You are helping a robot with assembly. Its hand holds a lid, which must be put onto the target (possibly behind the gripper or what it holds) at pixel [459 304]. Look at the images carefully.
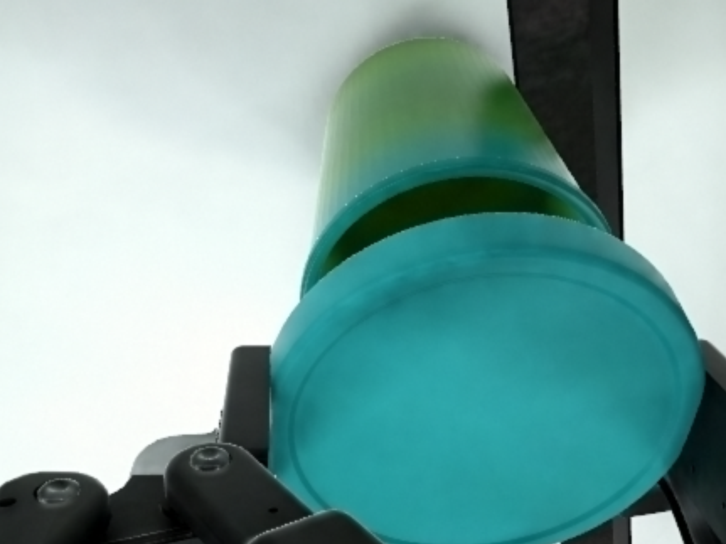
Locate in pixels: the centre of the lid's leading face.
(473, 390)
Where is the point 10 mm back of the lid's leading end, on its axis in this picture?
(483, 431)
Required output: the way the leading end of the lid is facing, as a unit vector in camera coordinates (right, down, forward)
[-0.04, -0.65, 0.76]
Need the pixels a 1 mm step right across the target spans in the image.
4.9
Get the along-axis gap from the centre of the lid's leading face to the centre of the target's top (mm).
36 mm
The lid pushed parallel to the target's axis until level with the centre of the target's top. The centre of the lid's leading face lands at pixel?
(447, 266)
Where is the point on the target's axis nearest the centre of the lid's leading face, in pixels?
(485, 429)
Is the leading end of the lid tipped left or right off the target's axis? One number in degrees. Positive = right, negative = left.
-1
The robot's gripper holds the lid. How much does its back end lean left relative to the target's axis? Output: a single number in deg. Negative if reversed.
-1
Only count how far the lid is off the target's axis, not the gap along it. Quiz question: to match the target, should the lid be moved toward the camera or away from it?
Away from it
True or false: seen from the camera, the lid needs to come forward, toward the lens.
False
